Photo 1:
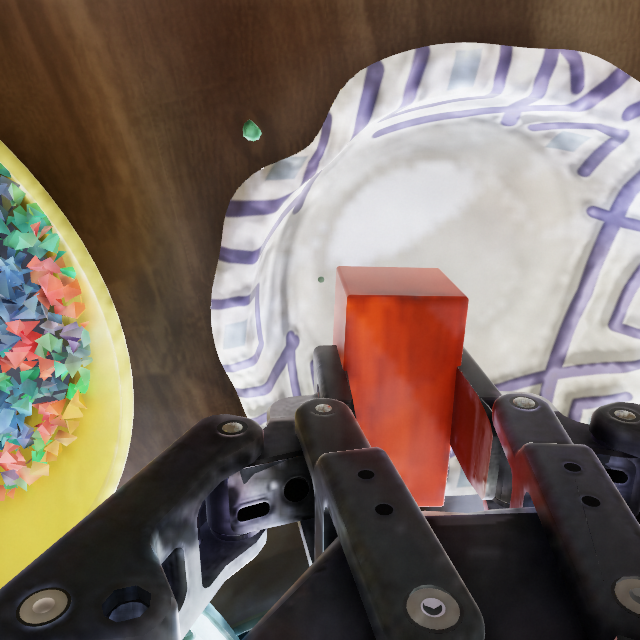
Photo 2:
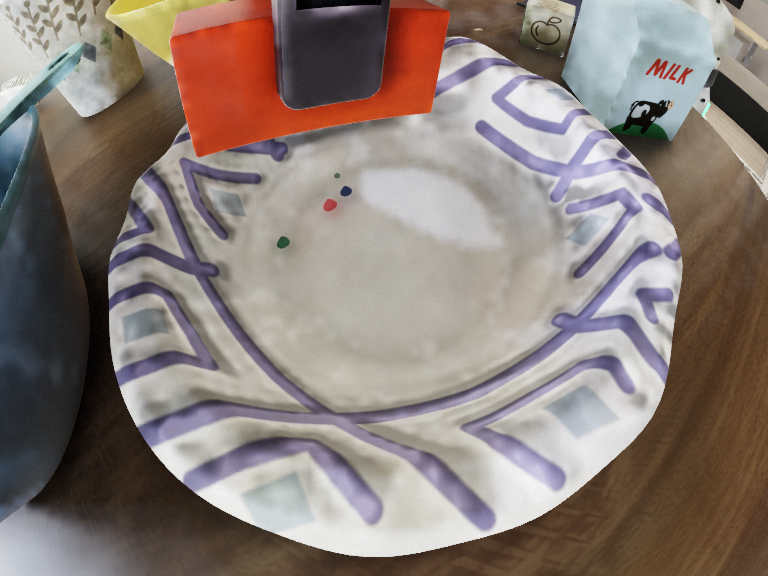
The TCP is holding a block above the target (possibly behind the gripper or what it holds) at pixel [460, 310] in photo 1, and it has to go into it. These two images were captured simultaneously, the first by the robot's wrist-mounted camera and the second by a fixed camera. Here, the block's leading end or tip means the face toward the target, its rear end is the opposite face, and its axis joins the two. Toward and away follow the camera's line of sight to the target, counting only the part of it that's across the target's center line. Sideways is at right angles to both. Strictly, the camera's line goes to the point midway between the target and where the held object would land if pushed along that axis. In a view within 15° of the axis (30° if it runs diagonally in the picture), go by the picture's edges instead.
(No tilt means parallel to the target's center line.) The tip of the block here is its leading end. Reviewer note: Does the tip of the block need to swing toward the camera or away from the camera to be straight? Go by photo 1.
The tip needs to swing 11° toward the camera.
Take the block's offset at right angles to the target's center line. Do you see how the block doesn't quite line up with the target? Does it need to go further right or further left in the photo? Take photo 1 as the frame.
It needs to go further right.
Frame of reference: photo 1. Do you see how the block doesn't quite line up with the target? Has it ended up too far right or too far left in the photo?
It's ended up too far left.
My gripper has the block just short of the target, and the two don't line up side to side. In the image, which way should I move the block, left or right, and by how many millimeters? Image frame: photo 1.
Right, 27.9 mm
